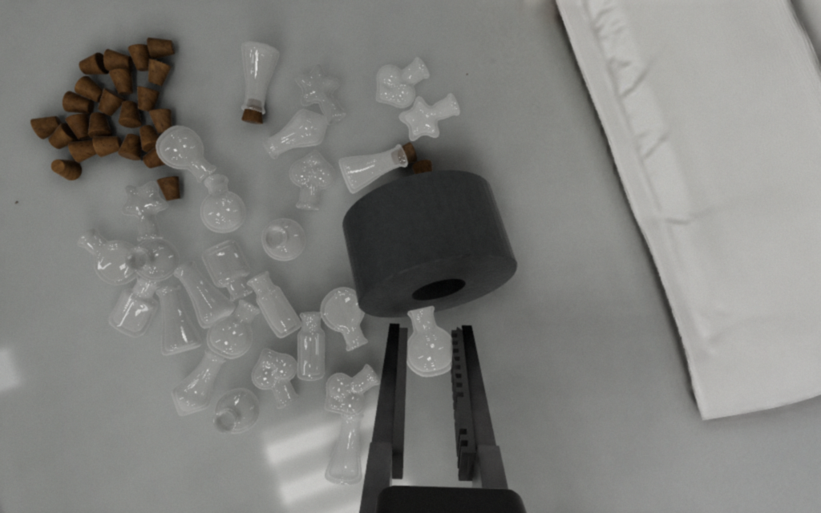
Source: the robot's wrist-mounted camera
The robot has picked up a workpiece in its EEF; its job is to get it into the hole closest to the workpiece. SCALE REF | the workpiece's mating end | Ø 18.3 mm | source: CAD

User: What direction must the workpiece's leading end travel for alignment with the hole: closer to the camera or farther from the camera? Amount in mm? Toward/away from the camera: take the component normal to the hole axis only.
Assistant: closer, 1.8 mm

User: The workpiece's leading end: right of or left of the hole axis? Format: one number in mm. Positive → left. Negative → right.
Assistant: 8.1

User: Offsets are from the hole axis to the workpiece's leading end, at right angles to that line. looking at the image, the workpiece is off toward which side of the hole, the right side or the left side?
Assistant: the left side

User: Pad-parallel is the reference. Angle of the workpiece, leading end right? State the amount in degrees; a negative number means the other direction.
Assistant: -15

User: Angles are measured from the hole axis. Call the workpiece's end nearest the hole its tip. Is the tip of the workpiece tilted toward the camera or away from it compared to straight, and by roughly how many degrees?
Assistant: Toward the camera, 15°
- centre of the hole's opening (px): (438, 290)
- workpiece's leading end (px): (420, 308)
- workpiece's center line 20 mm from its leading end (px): (433, 363)
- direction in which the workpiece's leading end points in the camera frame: [-0.23, -0.97, 0.12]
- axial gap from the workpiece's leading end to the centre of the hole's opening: 4.4 mm
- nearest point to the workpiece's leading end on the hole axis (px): (441, 301)
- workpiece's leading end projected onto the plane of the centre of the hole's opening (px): (417, 297)
